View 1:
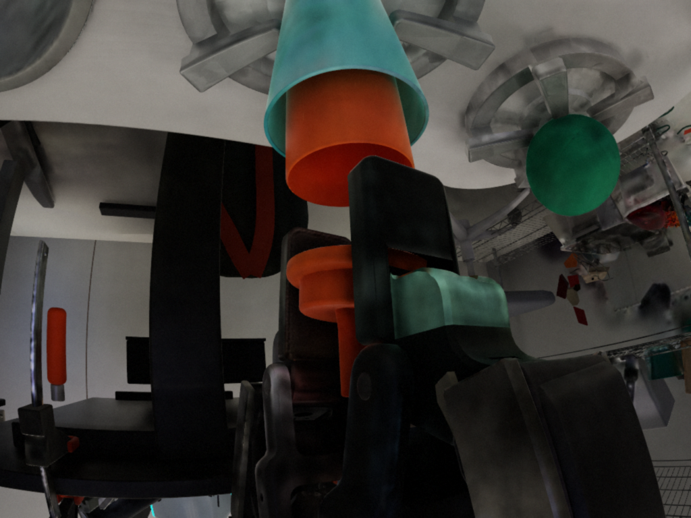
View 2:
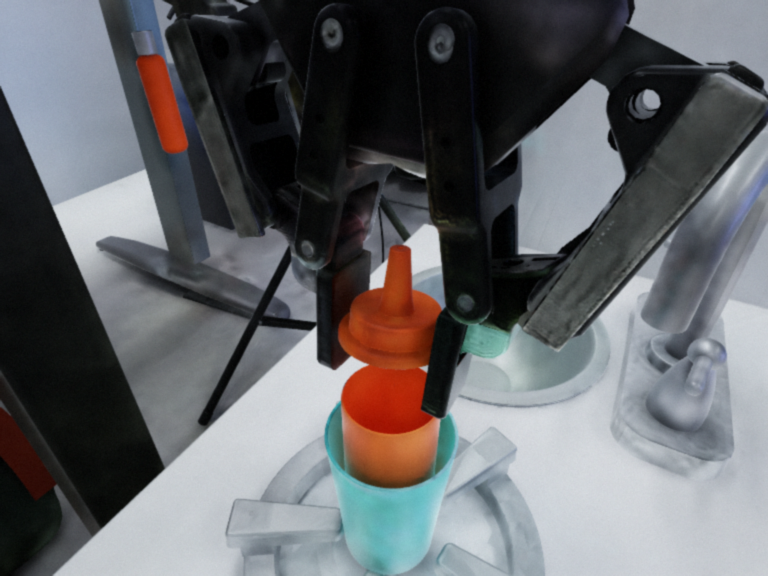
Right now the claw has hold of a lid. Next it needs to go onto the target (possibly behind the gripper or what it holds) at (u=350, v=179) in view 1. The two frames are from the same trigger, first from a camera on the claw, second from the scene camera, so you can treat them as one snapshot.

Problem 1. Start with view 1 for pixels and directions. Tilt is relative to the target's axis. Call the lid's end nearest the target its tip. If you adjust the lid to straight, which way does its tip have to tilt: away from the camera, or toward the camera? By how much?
Toward the camera, 2 degrees
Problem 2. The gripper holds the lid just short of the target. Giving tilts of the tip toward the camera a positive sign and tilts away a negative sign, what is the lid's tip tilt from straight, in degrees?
-2°
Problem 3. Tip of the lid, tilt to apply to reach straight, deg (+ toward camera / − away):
2°
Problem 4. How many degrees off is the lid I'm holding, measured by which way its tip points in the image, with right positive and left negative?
8°
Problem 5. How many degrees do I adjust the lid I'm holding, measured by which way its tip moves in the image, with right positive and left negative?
-8°
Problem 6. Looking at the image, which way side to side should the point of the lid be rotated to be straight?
Left
